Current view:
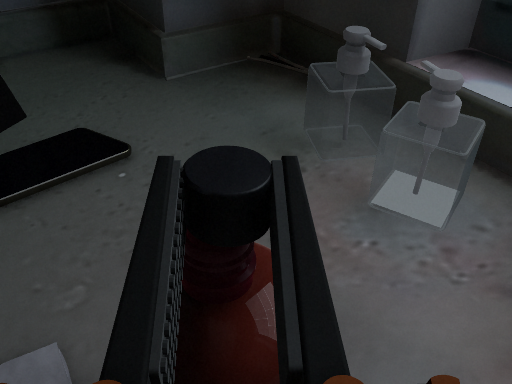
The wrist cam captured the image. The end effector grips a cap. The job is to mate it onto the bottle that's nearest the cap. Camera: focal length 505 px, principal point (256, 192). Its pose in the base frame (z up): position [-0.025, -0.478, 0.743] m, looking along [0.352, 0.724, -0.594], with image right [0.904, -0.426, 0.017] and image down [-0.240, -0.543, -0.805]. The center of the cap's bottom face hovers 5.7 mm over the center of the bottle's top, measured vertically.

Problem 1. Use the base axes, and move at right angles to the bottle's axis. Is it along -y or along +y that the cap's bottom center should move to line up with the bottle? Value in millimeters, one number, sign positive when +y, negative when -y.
3.3
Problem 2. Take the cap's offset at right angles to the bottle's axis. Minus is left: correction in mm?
-4.0 mm
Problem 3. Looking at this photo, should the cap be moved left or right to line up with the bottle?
It should be moved left.
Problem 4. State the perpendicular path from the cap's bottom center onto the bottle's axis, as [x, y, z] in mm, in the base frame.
[-3.0, 3.3, 0.0]
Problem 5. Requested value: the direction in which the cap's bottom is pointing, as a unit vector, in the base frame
[-0.02, 0.00, -1.00]
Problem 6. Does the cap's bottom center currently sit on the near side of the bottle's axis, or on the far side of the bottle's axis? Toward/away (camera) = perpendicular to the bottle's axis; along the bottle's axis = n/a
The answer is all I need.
near side
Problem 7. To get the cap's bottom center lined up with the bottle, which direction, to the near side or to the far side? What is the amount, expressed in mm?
2.0 mm to the far side
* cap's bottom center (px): (228, 218)
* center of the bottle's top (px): (215, 229)
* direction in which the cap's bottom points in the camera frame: [-0.03, 0.81, 0.59]
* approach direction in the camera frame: [-0.02, 0.80, 0.59]
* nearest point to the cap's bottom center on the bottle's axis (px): (214, 215)
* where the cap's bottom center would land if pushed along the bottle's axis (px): (228, 233)
